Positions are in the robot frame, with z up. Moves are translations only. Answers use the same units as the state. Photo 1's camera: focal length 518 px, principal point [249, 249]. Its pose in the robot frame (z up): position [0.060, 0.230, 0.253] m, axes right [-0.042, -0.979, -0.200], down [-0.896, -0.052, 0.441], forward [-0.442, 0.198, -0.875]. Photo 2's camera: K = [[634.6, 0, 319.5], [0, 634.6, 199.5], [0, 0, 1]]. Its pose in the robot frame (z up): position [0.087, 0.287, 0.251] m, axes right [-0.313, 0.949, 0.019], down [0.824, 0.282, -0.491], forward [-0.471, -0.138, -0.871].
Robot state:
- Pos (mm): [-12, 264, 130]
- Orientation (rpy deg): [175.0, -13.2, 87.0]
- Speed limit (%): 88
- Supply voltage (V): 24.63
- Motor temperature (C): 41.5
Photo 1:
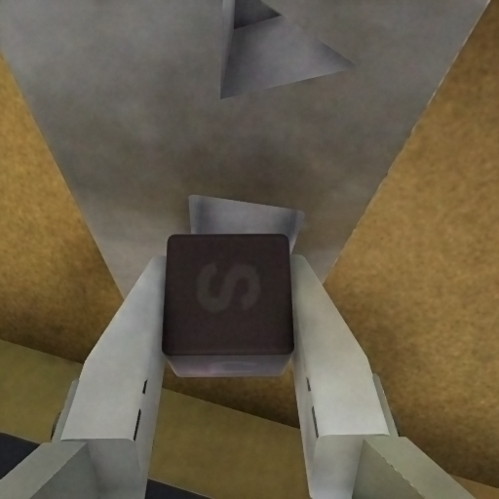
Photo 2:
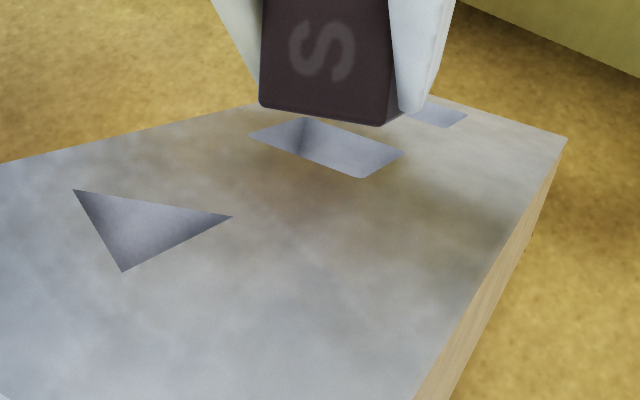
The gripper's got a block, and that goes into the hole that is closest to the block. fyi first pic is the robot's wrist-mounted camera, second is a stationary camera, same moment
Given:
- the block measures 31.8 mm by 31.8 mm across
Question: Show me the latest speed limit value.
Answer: 88%
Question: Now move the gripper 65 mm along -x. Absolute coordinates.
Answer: [-77, 264, 130]
